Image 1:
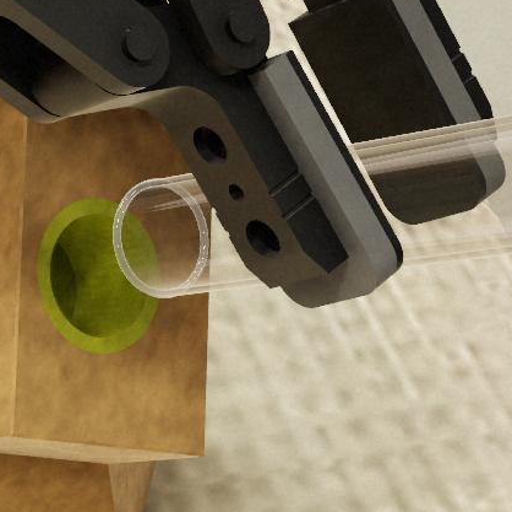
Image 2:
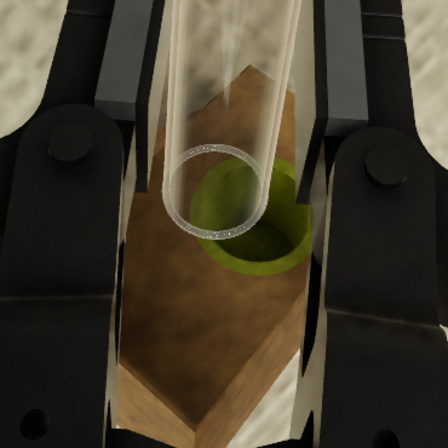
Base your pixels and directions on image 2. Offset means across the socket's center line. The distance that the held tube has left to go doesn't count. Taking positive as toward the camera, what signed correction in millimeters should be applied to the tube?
-1.8 mm

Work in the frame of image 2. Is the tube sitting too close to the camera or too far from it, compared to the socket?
Too close

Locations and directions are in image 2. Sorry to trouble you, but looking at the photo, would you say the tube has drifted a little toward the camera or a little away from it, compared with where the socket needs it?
toward

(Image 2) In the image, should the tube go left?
No

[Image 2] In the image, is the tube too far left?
Yes
